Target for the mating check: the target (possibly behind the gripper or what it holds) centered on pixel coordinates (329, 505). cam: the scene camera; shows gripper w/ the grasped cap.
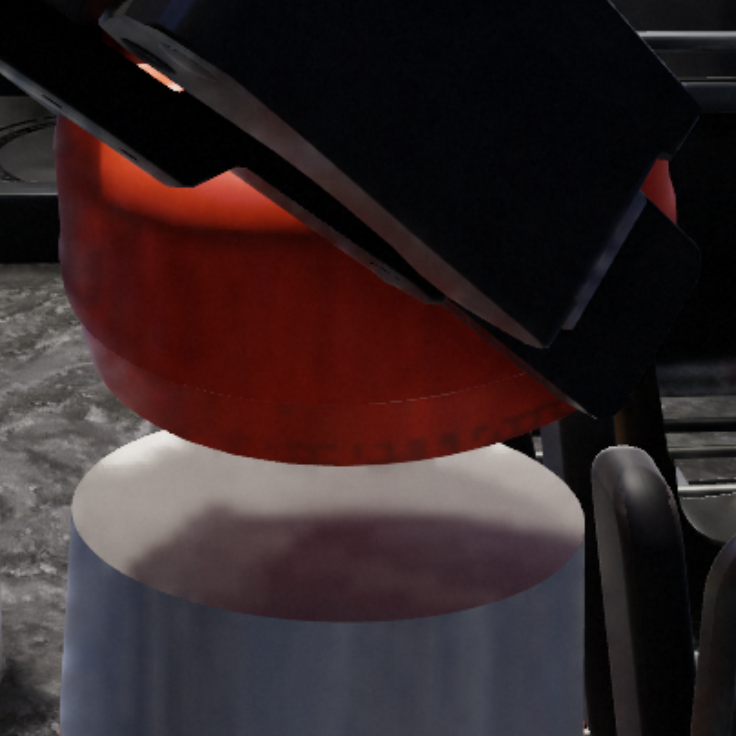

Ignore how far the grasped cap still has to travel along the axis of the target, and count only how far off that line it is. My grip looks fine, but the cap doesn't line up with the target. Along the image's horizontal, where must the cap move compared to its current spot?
To the left of it.
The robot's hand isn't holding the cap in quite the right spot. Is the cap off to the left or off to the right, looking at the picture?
It's off to the right.
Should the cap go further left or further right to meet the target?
left
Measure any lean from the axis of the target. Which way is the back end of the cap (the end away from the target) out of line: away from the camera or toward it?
Toward it
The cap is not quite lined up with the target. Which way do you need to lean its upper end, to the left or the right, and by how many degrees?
To the right, 6.2°
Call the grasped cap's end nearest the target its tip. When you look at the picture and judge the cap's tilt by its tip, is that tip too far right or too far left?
The tip is too far right.
